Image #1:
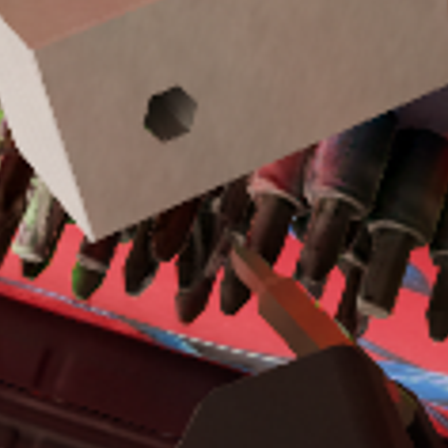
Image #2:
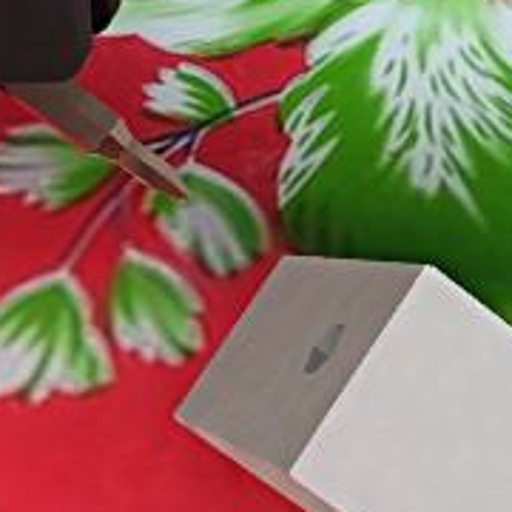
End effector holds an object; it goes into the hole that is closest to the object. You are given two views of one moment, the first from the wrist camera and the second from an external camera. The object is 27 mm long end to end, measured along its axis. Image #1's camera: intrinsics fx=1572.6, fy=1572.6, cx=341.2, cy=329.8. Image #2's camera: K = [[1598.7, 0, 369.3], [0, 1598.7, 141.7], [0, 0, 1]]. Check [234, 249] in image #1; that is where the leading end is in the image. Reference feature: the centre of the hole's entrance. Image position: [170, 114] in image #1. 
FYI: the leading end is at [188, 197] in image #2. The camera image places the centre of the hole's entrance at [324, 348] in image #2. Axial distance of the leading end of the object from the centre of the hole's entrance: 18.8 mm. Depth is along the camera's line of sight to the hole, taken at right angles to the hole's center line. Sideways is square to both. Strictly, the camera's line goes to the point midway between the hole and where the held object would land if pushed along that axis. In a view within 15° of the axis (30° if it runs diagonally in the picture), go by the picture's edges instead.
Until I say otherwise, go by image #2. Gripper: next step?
Move the object 3.5 mm down in the image and 2.7 mm away from the camera. Then push it straight in.
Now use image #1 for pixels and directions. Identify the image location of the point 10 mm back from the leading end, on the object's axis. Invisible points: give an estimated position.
[287, 306]
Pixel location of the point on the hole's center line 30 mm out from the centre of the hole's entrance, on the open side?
[322, 268]
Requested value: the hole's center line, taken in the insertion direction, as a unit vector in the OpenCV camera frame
[-0.48, -0.51, 0.72]
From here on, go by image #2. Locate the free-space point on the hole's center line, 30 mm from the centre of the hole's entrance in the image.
[55, 149]
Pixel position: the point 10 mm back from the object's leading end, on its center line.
[94, 128]
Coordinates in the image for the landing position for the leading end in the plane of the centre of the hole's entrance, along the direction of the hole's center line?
[355, 322]
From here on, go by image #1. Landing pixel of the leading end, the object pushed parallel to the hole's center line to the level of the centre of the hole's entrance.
[147, 154]
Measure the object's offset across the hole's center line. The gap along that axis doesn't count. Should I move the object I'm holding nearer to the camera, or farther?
I should move it nearer.
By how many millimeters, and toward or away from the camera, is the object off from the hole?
1.5 mm away from the camera.
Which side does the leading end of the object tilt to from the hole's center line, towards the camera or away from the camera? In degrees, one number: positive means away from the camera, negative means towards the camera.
0
